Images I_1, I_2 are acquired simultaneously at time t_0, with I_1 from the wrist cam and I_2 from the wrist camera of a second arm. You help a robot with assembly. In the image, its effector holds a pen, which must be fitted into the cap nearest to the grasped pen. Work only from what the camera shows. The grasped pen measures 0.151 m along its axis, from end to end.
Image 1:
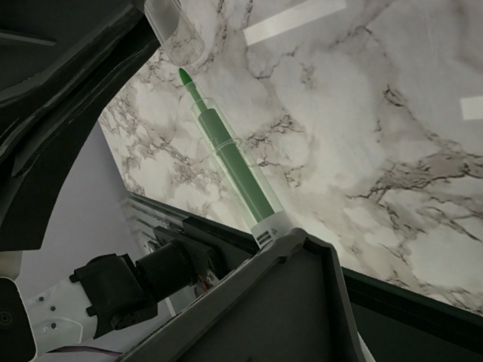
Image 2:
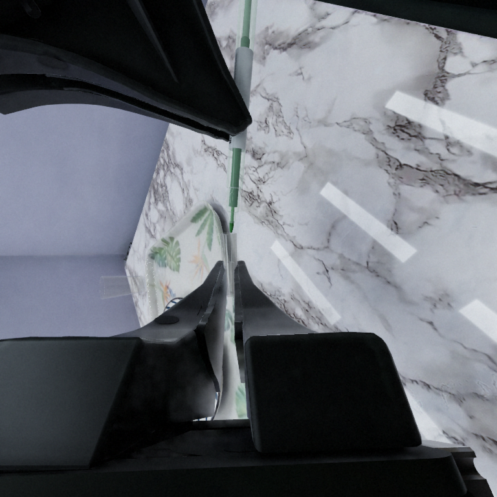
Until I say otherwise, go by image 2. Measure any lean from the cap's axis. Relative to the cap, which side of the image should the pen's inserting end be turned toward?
Right

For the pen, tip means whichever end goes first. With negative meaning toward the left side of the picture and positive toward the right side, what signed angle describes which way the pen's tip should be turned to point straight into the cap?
+5°

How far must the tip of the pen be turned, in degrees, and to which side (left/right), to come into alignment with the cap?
5 degrees, right

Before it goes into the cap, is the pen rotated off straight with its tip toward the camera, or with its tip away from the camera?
It's rotated with its tip away from the camera.

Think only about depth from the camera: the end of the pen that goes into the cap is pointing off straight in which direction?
Away from the camera

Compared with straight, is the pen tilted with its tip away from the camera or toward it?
It's tilted with its tip away from the camera.

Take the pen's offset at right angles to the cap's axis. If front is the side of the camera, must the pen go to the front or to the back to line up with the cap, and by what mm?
To the back, 4.9 mm.

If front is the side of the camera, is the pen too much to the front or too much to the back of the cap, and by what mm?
Too much to the front, 4.9 mm.

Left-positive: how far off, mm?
-1.4 mm

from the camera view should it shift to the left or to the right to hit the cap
to the left

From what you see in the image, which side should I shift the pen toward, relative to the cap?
The left
